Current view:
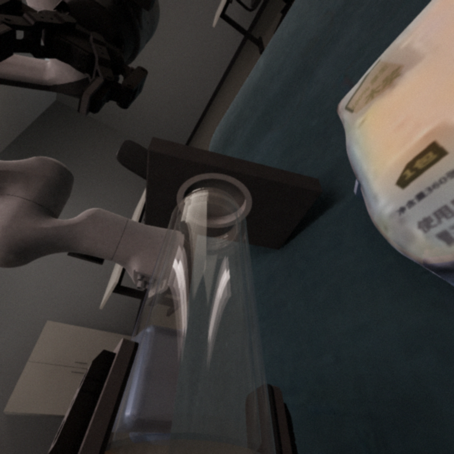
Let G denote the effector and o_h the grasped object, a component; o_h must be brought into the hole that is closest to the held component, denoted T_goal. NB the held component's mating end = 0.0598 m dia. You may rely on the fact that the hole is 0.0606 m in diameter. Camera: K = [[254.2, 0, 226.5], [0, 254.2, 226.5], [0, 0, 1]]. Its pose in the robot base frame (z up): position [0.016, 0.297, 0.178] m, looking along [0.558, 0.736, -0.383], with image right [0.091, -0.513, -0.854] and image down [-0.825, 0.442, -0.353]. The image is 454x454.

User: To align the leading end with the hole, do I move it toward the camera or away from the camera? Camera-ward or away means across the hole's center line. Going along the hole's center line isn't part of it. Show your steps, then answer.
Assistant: Leading end at (209,214), hole at (214,203)
Gap along the axis ≈ 9.3 mm
Pushed straight in, it lands at (210,207)
Its miss has a component of 4.5 px away from the camera
Scale that way ≈ 0.73 px/mm
Offset = 4.5 / 0.73 = 6.2 mm
Answer: toward
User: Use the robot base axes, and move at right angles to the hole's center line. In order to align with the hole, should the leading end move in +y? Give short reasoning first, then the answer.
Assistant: Move right ≈ 3.6 mm, along [0.06, -0.43, -0.90]
Move away from the camera ≈ -6.2 mm, along [-0.12, 0.90, -0.43]
y: 3.6 × -0.43 + -6.2 × 0.9 = -7.1 mm
Answer: no
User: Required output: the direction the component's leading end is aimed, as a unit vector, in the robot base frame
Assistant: [0.92, 0.37, -0.11]
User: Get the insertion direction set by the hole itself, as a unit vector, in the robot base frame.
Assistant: [0.99, 0.13, 0.00]
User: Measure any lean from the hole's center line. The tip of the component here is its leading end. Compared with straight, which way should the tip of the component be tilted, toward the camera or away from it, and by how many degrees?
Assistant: Toward the camera, 16°
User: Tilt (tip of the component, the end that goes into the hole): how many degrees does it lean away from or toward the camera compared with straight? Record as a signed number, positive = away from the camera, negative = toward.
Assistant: 16°
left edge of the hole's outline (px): (182,200)
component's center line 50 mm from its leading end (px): (206,247)
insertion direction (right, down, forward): [0.02, -0.76, 0.65]
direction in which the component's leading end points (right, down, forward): [-0.01, -0.56, 0.83]
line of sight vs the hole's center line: 44°
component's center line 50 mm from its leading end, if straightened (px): (205,258)
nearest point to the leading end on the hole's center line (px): (213,210)
